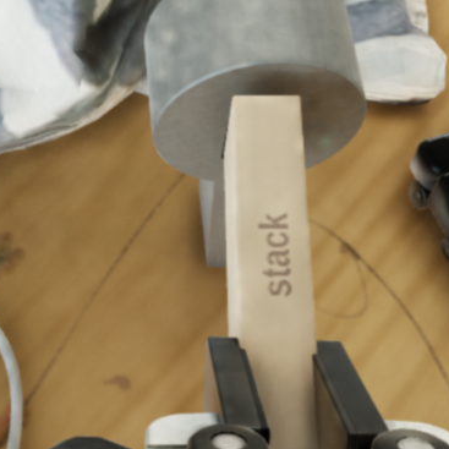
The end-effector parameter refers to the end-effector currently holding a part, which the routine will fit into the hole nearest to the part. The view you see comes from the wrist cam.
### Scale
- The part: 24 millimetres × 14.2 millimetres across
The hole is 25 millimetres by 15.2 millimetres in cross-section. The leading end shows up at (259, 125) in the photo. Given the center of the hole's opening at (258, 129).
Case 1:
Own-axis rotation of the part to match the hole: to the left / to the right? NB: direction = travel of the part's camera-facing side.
Right

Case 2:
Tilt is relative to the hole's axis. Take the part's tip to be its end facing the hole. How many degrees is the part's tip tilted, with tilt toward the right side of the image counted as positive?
5°

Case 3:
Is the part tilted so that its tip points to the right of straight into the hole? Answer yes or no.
yes

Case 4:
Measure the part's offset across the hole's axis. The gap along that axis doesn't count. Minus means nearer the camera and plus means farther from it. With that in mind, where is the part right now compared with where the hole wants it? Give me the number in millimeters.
-12.2 mm

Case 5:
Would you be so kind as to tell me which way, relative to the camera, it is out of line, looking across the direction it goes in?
Toward the camera

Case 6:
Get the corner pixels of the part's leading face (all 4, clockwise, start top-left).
(232, 94), (300, 93), (284, 152), (223, 152)

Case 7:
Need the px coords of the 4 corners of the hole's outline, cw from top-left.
(232, 99), (299, 96), (280, 156), (220, 159)

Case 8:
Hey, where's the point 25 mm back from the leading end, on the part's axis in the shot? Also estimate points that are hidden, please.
(264, 226)

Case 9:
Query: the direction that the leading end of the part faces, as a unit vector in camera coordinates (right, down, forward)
[0.03, -0.92, 0.39]

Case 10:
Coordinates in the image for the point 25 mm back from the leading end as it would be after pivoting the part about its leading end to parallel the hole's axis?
(274, 223)

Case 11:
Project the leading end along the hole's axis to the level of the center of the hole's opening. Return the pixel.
(256, 99)
